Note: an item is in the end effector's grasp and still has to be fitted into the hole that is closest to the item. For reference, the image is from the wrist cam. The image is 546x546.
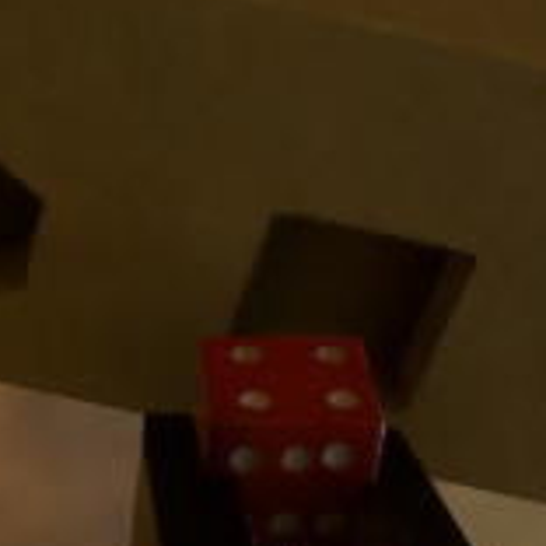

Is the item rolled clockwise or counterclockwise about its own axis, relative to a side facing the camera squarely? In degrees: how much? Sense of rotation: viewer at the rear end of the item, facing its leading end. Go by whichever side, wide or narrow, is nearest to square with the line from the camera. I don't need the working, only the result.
clockwise, 17°

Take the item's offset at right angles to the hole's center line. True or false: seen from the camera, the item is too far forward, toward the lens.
True

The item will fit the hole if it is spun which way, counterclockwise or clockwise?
clockwise

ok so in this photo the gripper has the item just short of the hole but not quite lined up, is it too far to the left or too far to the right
too far to the left

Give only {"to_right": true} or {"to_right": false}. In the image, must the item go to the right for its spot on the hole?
{"to_right": true}

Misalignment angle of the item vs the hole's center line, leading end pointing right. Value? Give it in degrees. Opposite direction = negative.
-6

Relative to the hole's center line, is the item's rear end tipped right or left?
right

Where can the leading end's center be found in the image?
[271, 399]

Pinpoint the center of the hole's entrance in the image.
[342, 315]

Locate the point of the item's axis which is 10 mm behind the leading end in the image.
[287, 460]

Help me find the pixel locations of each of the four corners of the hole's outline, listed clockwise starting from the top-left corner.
[270, 207], [480, 255], [409, 415], [213, 371]

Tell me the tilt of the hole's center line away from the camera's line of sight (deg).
34°

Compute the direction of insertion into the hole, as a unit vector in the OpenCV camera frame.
[0.10, -0.59, 0.80]

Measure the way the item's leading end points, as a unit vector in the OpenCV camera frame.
[0.00, -0.54, 0.84]

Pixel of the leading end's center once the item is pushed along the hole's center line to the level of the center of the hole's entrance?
[266, 309]

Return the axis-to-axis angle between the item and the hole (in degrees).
7°
